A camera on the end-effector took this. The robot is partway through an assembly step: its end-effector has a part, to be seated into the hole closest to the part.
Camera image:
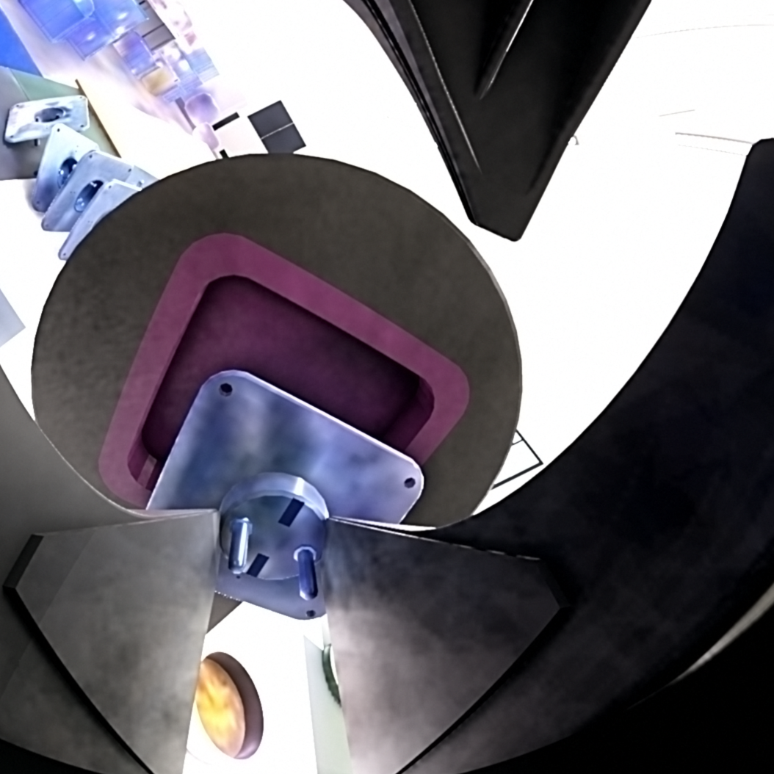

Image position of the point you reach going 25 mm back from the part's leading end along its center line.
[273, 573]
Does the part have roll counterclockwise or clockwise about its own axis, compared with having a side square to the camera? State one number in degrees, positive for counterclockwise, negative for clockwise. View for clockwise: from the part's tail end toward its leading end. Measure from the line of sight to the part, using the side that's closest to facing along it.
-27.4
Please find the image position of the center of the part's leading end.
[273, 514]
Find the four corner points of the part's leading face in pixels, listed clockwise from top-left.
[217, 356], [433, 469], [316, 621], [129, 550]
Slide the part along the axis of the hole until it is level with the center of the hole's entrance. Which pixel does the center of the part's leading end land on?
[273, 497]
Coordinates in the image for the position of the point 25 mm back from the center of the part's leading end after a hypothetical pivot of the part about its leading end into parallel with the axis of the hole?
[272, 583]
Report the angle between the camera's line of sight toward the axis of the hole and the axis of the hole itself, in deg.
30.5°
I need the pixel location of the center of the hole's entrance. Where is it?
[273, 437]
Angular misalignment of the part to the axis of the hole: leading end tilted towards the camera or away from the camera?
Away
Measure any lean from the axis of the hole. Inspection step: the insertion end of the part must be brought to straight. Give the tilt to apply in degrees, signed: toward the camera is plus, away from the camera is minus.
7.3°
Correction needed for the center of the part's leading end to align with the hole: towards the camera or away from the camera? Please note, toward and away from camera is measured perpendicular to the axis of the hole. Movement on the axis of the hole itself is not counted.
Towards
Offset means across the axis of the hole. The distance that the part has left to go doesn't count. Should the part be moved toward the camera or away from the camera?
toward the camera
